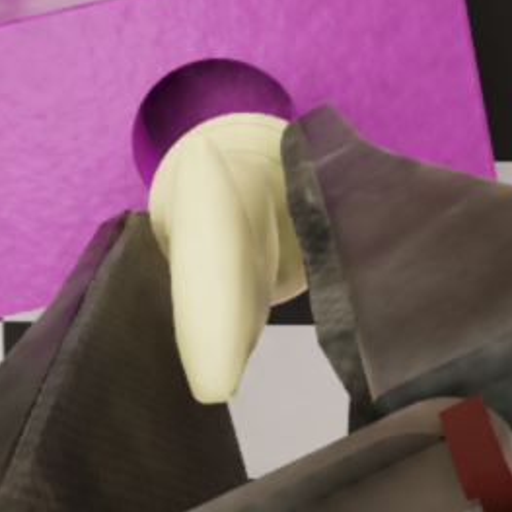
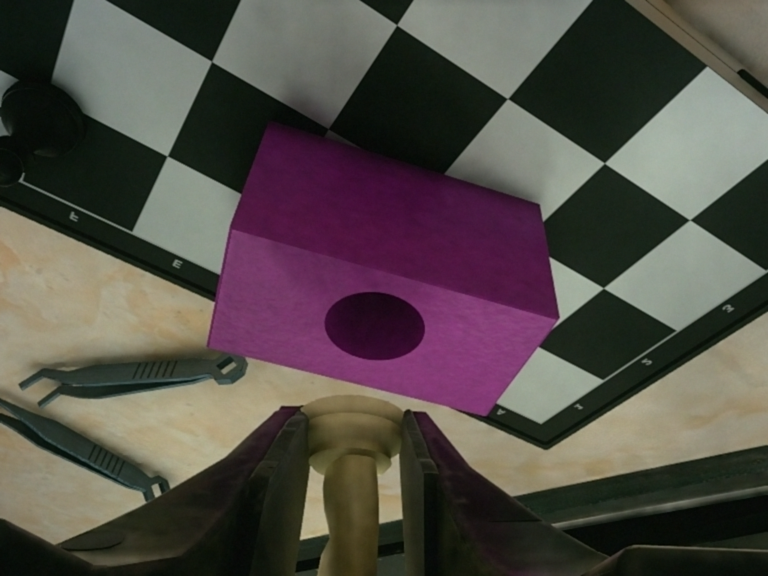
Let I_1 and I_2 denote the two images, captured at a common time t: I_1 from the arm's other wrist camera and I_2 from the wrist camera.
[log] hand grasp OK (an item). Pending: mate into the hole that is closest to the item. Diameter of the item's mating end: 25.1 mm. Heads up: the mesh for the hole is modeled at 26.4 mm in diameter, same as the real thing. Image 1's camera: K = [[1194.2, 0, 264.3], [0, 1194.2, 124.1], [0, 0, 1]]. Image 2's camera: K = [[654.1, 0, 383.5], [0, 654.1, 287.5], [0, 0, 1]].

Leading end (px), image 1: x=248, y=208
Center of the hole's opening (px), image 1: x=217, y=142
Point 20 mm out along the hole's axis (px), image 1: x=219, y=181
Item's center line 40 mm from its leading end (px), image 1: x=203, y=284
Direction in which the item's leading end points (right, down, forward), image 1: [0.10, -0.12, 0.99]
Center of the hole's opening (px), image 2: x=374, y=328
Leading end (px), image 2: x=352, y=417
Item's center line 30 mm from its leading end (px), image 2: x=346, y=557
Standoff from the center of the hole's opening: 29.9 mm
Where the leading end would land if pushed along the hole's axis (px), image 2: x=363, y=321
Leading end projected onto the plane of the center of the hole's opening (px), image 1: x=241, y=146
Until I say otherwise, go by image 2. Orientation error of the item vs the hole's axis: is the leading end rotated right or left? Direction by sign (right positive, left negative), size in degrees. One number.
-4.1
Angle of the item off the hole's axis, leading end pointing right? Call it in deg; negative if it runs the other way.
-4.1
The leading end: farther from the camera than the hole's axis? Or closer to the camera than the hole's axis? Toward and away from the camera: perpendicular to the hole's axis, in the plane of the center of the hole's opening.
Closer
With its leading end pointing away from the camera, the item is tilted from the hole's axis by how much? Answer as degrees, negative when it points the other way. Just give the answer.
-10.7
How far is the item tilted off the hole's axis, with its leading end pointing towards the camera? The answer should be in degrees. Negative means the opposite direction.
10.7
